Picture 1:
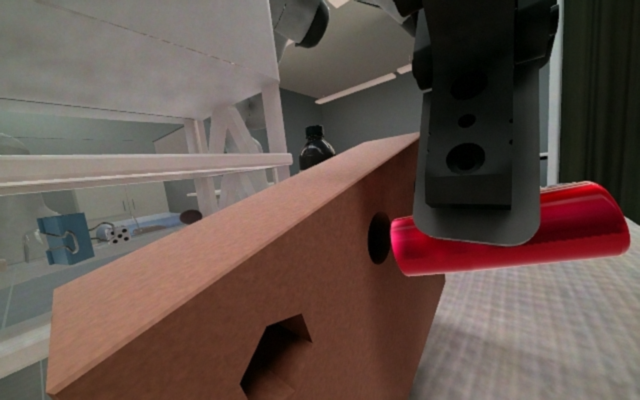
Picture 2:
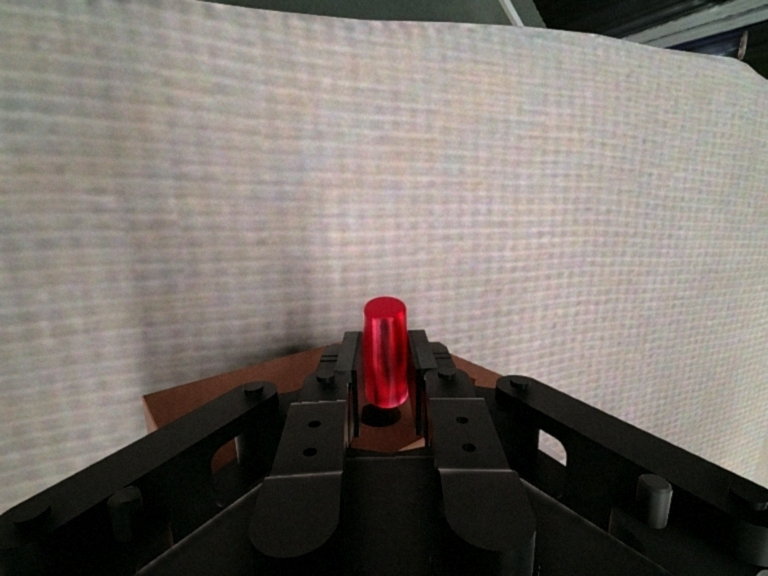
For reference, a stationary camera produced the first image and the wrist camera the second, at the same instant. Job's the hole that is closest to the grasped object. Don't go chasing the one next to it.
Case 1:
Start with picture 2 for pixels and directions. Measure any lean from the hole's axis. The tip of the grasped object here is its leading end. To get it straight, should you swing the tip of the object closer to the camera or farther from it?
closer

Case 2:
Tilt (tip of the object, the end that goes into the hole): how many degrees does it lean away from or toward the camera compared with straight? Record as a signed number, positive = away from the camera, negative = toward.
16°

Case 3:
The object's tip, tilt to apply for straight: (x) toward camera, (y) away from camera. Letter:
x

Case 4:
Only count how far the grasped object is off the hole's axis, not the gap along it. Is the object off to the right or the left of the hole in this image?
The right

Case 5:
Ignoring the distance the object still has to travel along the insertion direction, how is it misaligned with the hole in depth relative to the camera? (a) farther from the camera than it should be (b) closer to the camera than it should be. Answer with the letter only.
a
